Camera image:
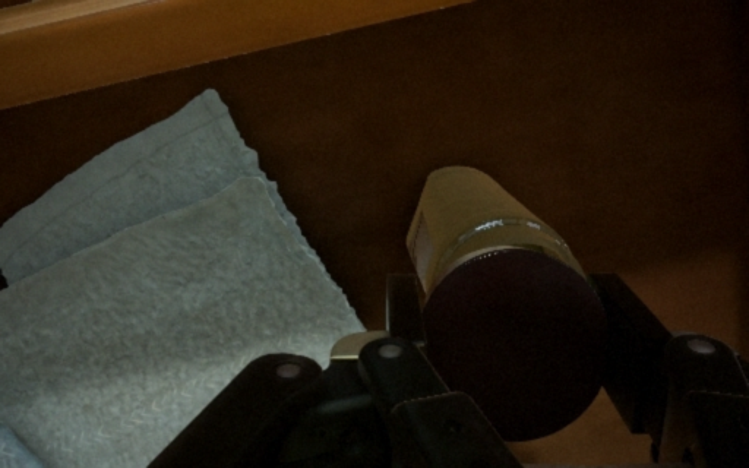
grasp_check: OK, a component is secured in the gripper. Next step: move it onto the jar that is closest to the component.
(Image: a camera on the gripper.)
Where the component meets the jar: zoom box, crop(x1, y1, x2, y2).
crop(320, 90, 660, 430)
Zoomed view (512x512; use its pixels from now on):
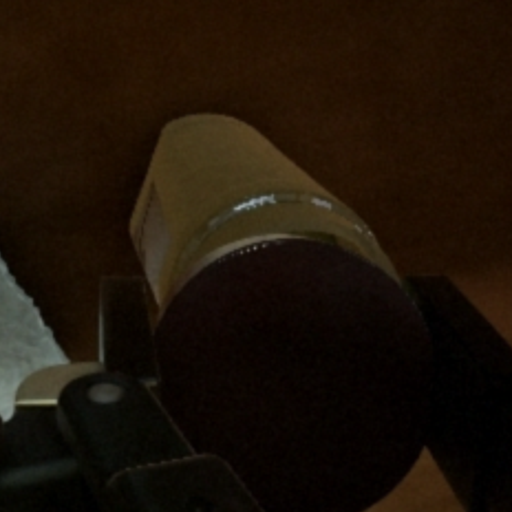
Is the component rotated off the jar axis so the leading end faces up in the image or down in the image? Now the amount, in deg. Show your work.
Leading end at [277, 371]
10 mm back along its center line: [290, 382]
If it were straight, that would be at [294, 399]
The difference has a component of 15.7 px up in the image
At about 6.03 px/mm, that's 15.7 / 6.03 = 2.6 mm
Its tail end leans asin(2.6 / 10) = 15° that way, so its leading end points down in the image
Final answer: Down, 15 degrees
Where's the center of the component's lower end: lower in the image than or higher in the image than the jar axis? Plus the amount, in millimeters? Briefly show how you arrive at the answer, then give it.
Leading end at [277, 371], jar at [297, 324]
Gap along the axis ≈ 12.9 mm
Pushed straight on, it lands at [258, 339]
Its miss has a component of 13.4 px down in the image
Scale that way ≈ 5.35 px/mm
Offset = 13.4 / 5.35 = 2.5 mm
Final answer: Lower, 2.5 mm
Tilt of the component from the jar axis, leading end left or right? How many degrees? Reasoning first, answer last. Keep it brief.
Leading end at [277, 371]
10 mm back along its center line: [290, 382]
If it were straight, that would be at [294, 399]
The difference has a component of 4.8 px left
At about 6.5 px/mm, that's 4.8 / 6.5 = 0.7 mm
Its tail end leans asin(0.7 / 10) = 4° that way, so its leading end points right
Final answer: Right, 4 degrees
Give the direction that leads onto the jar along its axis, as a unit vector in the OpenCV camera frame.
[-0.07, -0.28, 0.96]
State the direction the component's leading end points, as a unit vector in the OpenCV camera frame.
[0.01, -0.02, 1.00]
